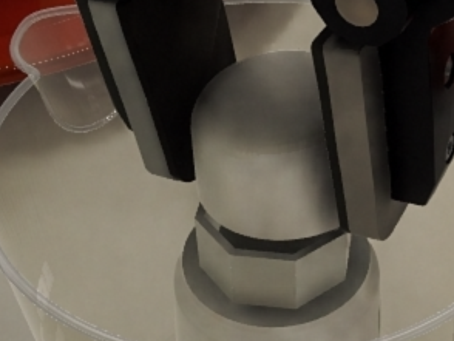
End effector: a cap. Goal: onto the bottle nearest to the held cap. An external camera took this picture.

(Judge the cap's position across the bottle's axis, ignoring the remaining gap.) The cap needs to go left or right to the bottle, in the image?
Left
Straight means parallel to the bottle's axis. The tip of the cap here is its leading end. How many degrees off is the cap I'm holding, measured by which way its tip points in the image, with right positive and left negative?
7°
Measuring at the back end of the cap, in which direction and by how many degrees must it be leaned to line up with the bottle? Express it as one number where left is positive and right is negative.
-7°
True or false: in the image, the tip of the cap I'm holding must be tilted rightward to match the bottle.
False
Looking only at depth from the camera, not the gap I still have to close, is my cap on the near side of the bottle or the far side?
It's on the far side.
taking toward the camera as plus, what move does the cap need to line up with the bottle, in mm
+5 mm
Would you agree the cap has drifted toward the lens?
No
